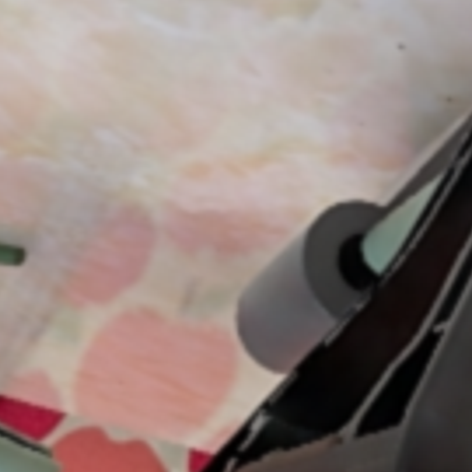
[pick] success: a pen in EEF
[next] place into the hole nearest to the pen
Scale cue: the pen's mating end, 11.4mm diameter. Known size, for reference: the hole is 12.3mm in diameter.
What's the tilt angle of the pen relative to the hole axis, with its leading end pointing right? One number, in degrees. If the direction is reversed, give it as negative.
-5.5
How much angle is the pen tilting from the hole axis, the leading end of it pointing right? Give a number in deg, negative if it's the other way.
-5.5
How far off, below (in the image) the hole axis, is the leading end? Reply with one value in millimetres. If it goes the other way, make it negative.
-1.9
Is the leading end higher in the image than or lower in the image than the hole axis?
higher
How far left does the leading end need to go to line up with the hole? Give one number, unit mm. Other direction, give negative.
2.8
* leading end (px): (380, 253)
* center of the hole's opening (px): (365, 262)
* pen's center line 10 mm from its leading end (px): (404, 237)
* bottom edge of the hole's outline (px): (365, 293)
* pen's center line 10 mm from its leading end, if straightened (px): (400, 239)
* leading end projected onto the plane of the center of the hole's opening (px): (377, 255)
